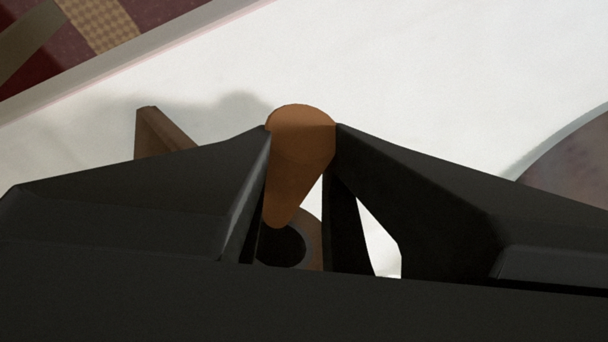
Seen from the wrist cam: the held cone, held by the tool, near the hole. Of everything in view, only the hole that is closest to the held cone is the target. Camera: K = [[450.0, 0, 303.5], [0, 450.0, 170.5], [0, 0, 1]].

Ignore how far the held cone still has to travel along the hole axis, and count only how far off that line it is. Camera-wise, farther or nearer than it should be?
Farther
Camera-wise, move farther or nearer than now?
Nearer
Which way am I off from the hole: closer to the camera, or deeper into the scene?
Deeper into the scene.
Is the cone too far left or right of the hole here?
left
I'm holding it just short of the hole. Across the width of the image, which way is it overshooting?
To the left.
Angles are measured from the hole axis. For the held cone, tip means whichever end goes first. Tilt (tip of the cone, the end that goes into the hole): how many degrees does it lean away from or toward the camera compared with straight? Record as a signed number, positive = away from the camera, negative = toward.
15.9°
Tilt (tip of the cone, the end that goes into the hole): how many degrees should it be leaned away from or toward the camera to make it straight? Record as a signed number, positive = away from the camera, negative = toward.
-15.9°
